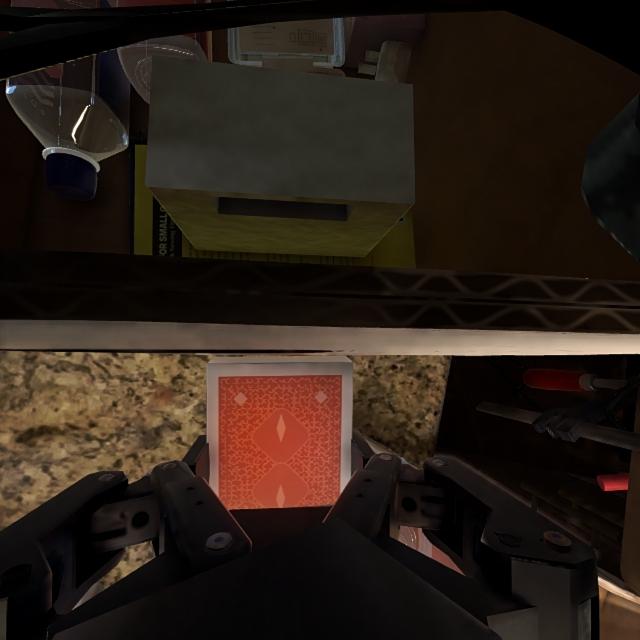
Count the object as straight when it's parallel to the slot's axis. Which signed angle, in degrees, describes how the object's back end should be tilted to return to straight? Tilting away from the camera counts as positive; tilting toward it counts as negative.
-8.4°
